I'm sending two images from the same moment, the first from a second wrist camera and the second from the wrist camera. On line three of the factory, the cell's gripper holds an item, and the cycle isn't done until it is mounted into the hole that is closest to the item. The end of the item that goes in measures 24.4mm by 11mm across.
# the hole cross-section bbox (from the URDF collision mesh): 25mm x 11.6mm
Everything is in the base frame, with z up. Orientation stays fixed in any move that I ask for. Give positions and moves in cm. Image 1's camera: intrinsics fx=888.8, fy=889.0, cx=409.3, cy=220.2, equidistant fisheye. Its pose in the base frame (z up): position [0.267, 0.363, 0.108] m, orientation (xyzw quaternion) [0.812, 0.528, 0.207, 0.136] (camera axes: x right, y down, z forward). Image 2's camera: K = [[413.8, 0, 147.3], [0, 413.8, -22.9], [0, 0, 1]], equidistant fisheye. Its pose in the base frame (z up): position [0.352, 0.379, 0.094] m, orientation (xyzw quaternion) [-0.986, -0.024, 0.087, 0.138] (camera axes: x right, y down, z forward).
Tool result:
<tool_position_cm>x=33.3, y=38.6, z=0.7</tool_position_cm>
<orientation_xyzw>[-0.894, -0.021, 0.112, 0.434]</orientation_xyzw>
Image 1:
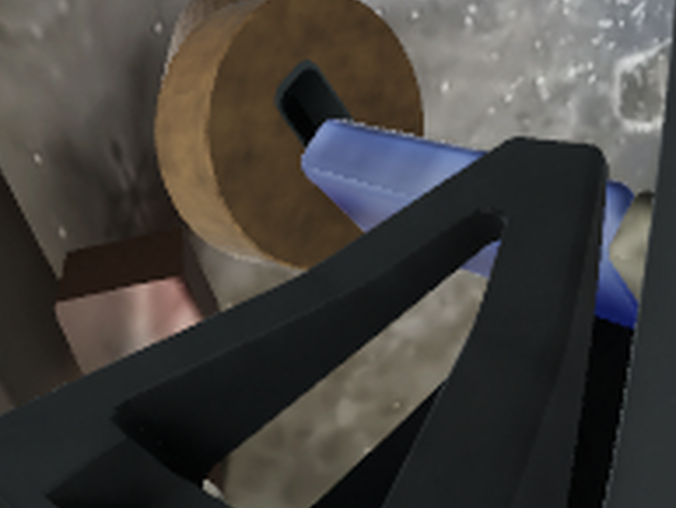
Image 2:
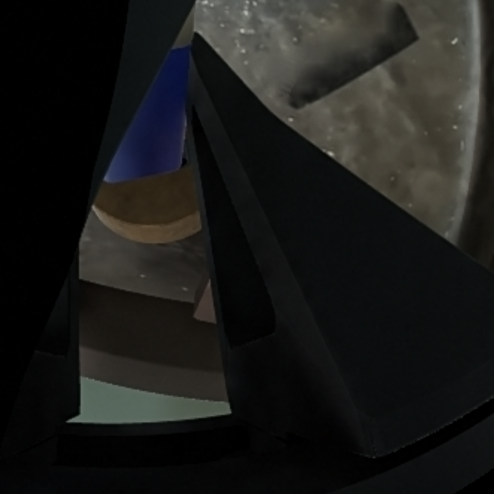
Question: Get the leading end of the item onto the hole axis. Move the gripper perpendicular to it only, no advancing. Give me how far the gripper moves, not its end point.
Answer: x=-0.1, y=1.2, z=-0.9

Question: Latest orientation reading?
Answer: [-0.894, -0.021, 0.112, 0.434]
